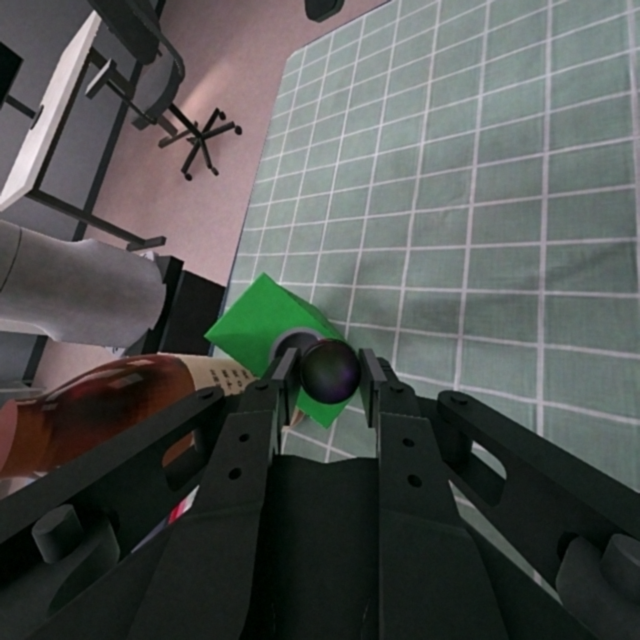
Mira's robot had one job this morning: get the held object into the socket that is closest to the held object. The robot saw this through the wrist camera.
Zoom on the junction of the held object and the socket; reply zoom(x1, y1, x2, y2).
zoom(260, 290, 390, 420)
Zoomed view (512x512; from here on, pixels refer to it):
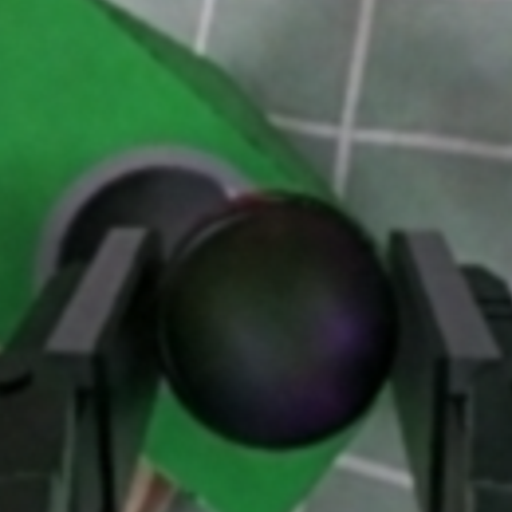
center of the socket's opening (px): [162, 269]
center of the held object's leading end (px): [274, 306]
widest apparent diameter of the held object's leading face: 237 px
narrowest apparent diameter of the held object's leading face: 230 px
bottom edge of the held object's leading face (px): [274, 427]
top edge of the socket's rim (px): [161, 165]
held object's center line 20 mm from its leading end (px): [275, 324]
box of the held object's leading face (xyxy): [159, 190, 391, 426]
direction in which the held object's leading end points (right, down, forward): [0.04, 0.11, 0.99]
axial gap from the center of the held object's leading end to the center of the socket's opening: 26.6 mm
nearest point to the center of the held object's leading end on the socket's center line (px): [188, 314]
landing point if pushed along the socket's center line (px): [234, 263]
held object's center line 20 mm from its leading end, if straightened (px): [318, 353]
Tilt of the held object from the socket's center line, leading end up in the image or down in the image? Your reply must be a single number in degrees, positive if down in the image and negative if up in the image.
10.7
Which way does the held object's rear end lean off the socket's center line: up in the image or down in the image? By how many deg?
up, 10.7°
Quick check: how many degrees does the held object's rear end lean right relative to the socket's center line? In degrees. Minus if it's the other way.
-15.0
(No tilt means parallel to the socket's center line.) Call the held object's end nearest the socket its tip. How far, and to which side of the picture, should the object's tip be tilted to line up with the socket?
15.0° to the left
